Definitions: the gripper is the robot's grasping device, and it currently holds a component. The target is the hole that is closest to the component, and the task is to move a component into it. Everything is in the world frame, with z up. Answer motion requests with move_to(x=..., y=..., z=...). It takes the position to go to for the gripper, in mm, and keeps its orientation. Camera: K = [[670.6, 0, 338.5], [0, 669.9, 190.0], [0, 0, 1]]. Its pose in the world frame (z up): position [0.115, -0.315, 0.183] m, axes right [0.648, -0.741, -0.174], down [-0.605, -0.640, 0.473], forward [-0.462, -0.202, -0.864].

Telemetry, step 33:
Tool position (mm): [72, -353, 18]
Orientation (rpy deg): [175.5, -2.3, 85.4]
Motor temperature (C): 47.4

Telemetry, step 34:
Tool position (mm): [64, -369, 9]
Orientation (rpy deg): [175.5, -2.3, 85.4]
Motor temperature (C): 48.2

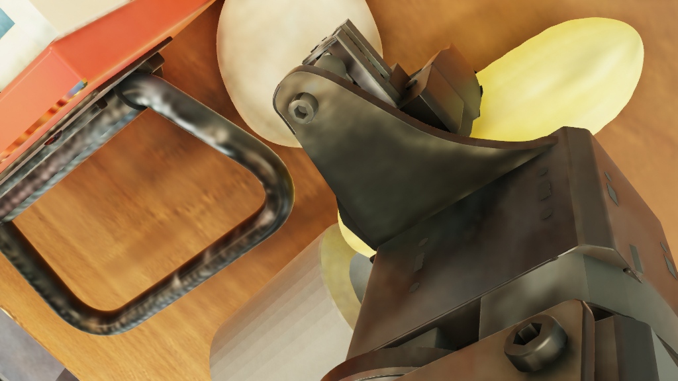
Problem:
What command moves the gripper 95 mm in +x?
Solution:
move_to(x=159, y=-369, z=9)
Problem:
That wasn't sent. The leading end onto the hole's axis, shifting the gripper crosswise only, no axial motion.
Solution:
move_to(x=64, y=-388, z=16)
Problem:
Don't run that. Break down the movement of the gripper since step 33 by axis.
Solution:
[-8, -16, -9]
